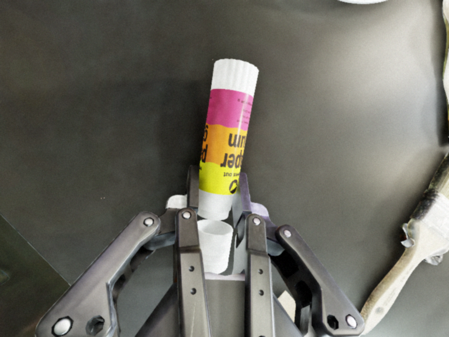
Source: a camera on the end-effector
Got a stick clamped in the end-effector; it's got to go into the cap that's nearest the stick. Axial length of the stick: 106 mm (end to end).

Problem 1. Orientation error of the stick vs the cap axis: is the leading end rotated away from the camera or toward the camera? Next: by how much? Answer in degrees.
3° away
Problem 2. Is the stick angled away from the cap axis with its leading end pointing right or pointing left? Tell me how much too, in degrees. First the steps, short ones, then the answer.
Leading end at (212,213)
50 mm back along its center line: (222,149)
If it were straight, that would be at (221,149)
The difference has a component of 1.6 px right
At about 1.36 px/mm, that's 1.6 / 1.36 = 1.2 mm
Its back end leans asin(1.2 / 50) = 1° that way, so its leading end points left
Final answer: 1° left
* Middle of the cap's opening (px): (213,226)
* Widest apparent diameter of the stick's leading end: 32 px
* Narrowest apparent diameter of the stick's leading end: 12 px
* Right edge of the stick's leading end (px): (228,216)
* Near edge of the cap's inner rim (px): (212,234)
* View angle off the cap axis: 68°
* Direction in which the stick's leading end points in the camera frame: [-0.17, 0.97, 0.16]
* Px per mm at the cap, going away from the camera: 0.5
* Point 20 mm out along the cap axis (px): (217,201)
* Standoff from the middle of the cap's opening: 9.9 mm
